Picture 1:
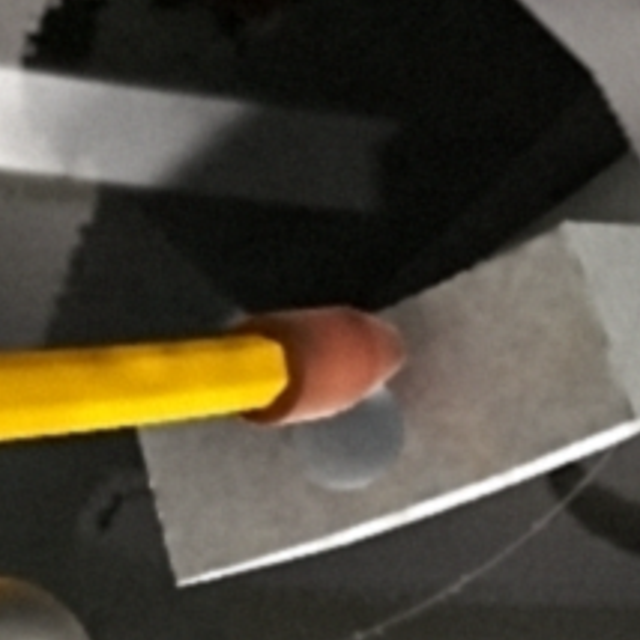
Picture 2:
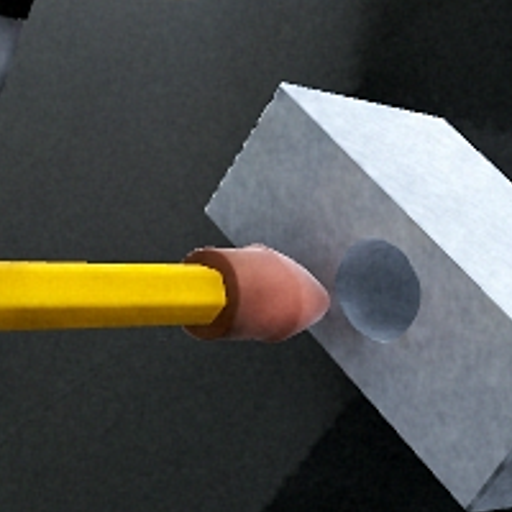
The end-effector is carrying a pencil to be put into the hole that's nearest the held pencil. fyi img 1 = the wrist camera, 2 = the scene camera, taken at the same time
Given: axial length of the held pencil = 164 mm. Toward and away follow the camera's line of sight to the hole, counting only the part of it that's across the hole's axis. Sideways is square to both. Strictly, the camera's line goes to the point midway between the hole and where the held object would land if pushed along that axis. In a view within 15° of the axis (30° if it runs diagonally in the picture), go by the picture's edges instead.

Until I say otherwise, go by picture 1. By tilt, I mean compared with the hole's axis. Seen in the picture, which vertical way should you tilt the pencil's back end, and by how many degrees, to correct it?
Up, 1.7°

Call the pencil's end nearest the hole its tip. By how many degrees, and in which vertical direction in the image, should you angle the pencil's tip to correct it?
1.7° down

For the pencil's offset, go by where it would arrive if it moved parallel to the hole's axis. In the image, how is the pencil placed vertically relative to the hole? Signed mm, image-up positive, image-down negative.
+8.9 mm

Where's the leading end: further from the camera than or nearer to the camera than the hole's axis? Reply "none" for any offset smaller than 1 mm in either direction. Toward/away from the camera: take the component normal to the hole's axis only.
Nearer

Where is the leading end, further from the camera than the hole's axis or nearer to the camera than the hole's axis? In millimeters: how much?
Nearer, 5.8 mm

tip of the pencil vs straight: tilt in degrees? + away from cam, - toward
-4.1°

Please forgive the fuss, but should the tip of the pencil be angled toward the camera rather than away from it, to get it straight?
No
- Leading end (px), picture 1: x=378, y=354
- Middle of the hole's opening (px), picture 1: x=348, y=434
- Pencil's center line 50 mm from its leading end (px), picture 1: x=66, y=390
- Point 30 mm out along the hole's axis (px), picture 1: x=195, y=457
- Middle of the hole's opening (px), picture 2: x=377, y=289
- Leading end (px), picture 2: x=309, y=293
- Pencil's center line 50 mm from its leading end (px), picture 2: x=39, y=296
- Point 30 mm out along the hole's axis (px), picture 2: x=222, y=279
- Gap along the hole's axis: 1.5 mm
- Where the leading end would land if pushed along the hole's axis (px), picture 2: x=316, y=293
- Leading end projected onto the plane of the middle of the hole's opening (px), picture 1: x=385, y=353

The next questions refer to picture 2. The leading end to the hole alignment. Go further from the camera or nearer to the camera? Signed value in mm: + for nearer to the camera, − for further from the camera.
10.5
